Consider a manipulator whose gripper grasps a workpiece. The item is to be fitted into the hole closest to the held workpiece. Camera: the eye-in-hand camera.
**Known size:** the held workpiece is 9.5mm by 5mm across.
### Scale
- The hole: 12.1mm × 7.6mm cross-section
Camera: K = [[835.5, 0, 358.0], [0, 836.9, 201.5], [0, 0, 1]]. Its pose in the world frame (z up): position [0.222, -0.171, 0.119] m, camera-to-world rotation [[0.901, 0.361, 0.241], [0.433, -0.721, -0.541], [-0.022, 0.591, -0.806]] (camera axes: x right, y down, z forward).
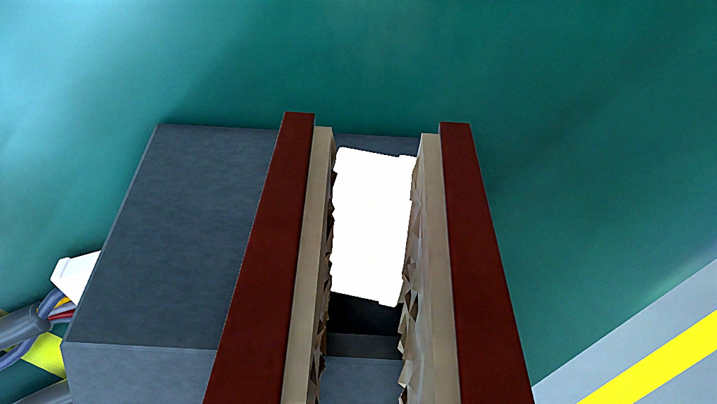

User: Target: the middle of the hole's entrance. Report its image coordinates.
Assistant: (358, 312)
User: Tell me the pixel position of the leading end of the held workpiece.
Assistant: (363, 287)
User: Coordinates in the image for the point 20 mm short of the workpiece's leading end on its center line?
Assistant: (374, 165)
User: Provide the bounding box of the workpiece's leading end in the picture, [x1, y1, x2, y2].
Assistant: [323, 266, 403, 308]
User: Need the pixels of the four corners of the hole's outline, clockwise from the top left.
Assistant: (312, 289), (406, 294), (407, 337), (307, 331)
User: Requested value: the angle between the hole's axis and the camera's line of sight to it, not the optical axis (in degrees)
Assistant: 46.2°
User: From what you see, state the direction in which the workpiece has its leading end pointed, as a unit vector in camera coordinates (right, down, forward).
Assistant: [-0.06, 0.76, 0.65]
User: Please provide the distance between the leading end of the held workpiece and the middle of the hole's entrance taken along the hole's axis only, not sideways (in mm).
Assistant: 0.3 mm
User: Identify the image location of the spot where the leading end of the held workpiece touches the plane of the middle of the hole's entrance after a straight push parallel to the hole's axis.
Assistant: (363, 289)
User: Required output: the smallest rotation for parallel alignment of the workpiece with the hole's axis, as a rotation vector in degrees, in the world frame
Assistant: [-4, -2, 1]
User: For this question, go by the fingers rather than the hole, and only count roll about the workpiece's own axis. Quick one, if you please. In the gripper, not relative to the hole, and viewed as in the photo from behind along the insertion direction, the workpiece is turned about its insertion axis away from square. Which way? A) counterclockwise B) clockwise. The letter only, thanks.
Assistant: B
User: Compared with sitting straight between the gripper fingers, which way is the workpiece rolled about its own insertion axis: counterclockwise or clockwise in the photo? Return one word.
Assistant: clockwise
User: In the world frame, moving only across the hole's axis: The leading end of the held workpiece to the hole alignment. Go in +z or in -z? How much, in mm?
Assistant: +z, 4.3 mm
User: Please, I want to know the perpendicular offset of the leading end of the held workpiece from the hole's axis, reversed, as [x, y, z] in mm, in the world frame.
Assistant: [-0.5, -0.2, 4.3]
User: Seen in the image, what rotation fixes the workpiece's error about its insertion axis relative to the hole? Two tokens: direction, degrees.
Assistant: anticlockwise 11.2
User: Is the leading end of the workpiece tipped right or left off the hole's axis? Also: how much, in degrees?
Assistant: Left, 0.8°
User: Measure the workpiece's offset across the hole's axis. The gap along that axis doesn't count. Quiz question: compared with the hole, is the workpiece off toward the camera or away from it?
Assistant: Away from it
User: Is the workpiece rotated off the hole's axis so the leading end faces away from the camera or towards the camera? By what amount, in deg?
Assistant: Away, 4.4°
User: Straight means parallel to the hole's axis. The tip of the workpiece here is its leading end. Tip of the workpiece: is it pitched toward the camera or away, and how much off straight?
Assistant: Away, 4.4°
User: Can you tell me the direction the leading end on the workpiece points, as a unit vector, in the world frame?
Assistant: [0.38, -0.92, -0.08]
